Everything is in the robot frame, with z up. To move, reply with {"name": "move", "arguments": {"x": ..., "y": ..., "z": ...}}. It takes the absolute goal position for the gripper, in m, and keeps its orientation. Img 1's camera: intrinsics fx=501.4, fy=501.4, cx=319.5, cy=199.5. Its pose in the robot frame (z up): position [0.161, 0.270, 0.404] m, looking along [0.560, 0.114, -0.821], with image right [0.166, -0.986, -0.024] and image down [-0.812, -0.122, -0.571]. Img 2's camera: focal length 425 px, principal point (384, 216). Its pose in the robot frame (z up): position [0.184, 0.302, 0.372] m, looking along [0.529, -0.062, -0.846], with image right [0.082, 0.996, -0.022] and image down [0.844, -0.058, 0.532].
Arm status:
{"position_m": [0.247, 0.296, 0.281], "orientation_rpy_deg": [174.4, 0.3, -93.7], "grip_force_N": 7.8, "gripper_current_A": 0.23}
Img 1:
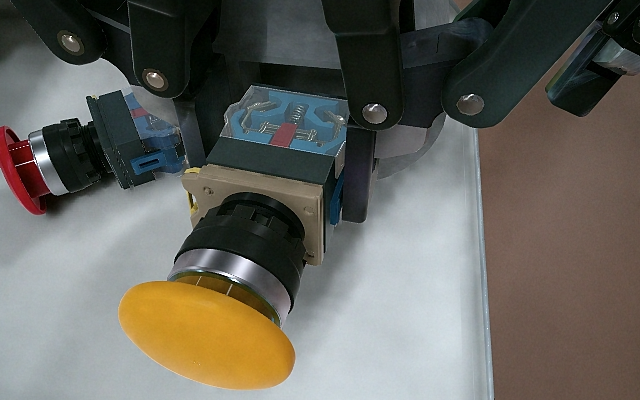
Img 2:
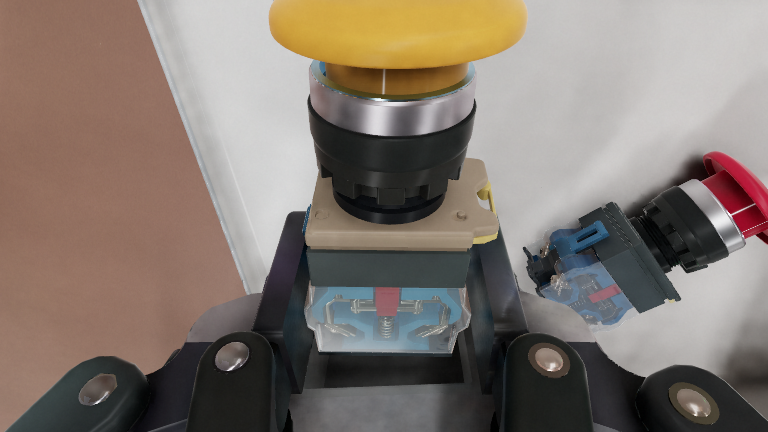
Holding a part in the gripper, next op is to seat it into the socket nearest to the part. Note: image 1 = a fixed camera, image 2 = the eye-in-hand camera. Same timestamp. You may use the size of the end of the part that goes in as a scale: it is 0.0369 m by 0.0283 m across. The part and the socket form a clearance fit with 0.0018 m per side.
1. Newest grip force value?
7.8 N

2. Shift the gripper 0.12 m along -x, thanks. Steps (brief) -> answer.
Now at [0.247, 0.296, 0.281]
Move by [-0.120, 0.000, 0.000]
x: 0.247 - 0.120 = 0.127
y: 0.296 + 0.000 = 0.296
z: 0.281 + 0.000 = 0.281
So: {"name": "move", "arguments": {"x": 0.127, "y": 0.296, "z": 0.281}}
